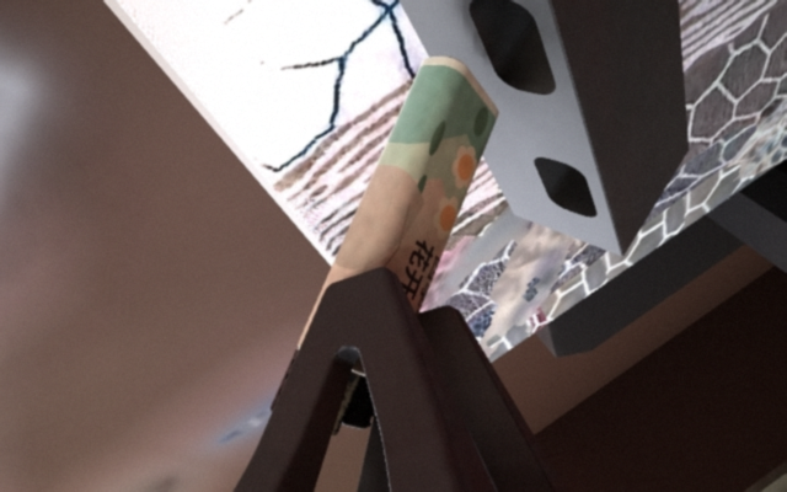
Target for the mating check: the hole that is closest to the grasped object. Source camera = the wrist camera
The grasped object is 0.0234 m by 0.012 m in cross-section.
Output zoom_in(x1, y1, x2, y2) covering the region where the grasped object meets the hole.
zoom_in(240, 0, 650, 410)
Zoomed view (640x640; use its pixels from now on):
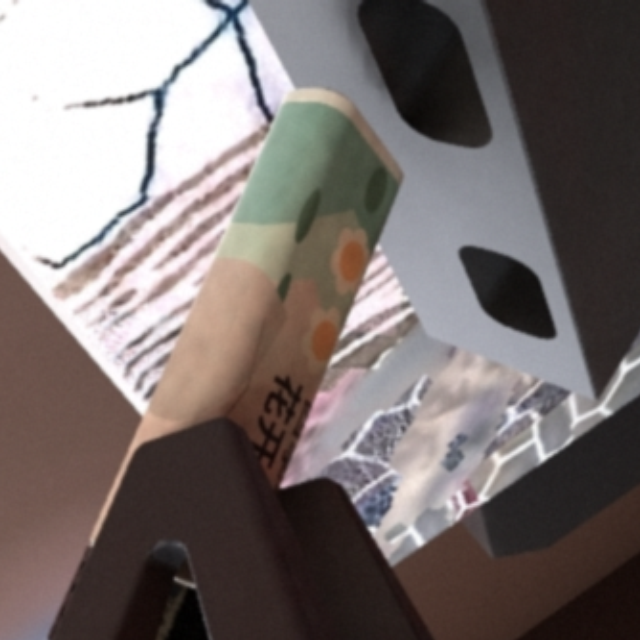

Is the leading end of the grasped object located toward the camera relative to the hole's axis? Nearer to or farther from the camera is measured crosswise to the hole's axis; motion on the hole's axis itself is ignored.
no

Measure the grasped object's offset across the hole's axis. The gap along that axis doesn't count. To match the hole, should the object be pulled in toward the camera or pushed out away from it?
Pulled in

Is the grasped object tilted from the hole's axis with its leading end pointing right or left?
left

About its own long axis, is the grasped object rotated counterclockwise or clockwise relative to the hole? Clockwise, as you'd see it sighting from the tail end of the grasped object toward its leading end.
counterclockwise

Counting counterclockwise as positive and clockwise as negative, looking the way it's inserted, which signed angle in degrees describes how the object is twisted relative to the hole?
4°

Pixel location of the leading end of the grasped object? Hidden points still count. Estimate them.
(347, 135)

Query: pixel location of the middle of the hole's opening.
(426, 76)

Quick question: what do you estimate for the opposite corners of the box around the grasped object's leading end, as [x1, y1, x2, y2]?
[285, 83, 405, 180]

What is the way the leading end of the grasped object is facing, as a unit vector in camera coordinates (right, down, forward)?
[0.38, -0.91, 0.18]

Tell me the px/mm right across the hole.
6.8

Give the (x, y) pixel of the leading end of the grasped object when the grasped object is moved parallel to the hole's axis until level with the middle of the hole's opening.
(397, 66)

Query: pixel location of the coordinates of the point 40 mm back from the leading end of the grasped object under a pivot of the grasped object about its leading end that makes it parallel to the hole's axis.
(188, 354)

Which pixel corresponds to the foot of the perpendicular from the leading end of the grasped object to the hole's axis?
(376, 147)
